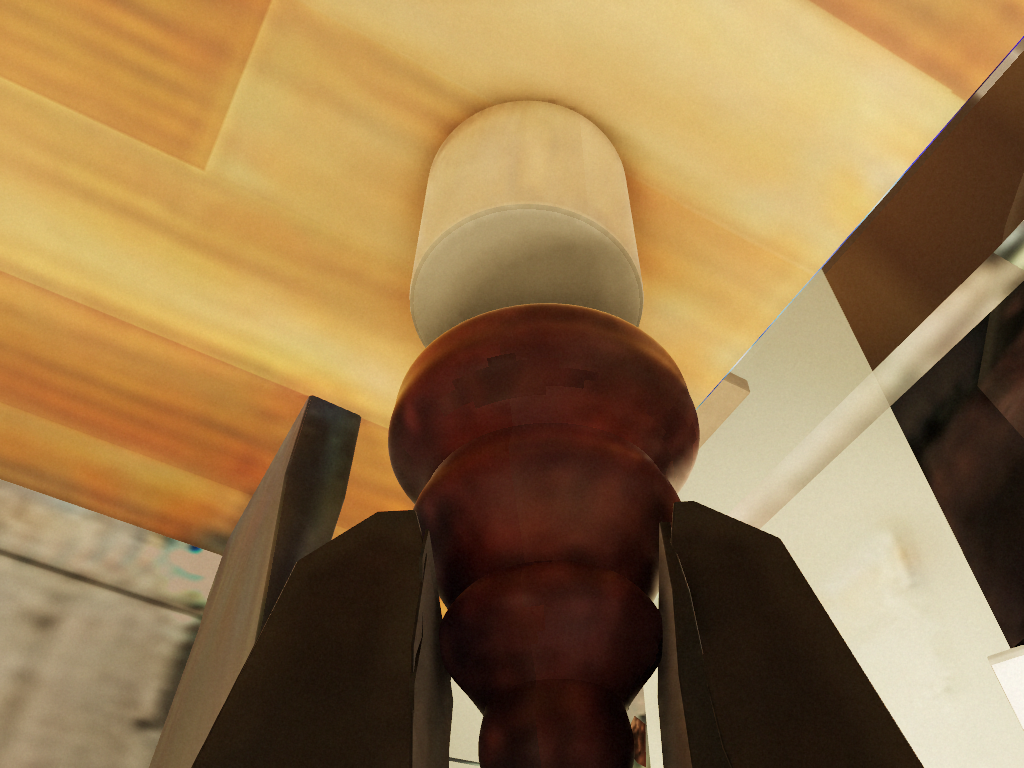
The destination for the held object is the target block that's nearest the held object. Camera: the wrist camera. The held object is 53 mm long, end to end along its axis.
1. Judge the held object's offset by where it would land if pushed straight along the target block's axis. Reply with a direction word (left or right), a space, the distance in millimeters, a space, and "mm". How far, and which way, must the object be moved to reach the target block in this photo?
left 1.7 mm
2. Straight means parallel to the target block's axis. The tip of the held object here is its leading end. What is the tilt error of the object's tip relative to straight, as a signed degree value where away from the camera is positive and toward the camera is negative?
-7.1°
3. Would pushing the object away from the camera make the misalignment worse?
Yes
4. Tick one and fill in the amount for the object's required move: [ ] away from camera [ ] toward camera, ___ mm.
Toward camera, 3.2 mm
